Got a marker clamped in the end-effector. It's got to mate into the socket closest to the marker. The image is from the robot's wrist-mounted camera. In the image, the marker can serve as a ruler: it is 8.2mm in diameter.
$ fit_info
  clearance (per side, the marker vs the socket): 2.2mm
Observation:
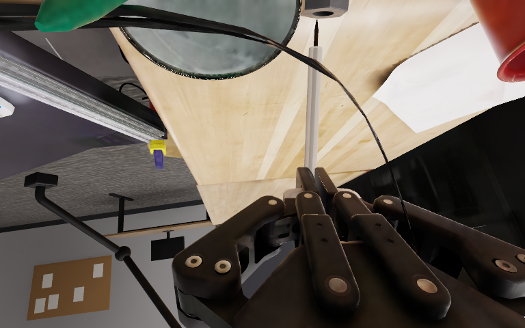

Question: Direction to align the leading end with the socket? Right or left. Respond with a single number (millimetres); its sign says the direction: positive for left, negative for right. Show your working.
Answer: Leading end at (316, 19), socket at (323, 13)
Gap along the axis ≈ 3.4 mm
Pushed straight in, it lands at (317, 13)
Its miss has a component of 5.7 px left
Scale that way ≈ 1.71 px/mm
Offset = 5.7 / 1.71 = 3.3 mm
=> -3.3
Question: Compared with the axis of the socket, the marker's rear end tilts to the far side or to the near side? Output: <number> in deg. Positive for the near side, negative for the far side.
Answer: 8
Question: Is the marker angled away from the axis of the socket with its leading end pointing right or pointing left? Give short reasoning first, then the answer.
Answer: Leading end at (316, 19)
50 mm back along its center line: (313, 105)
If it were straight, that would be at (309, 104)
The difference has a component of 3.5 px right
At about 1.56 px/mm, that's 3.5 / 1.56 = 2.2 mm
Its rear end leans asin(2.2 / 50) = 3° that way, so its leading end points left
=> left
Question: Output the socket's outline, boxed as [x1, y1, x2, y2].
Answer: [312, 11, 333, 16]
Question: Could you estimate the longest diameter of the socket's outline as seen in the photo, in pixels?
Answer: 22
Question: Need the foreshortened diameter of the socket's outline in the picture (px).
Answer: 5
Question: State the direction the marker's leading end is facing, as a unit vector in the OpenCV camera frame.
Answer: [0.01, -0.98, -0.18]
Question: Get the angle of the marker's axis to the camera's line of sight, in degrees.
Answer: 70
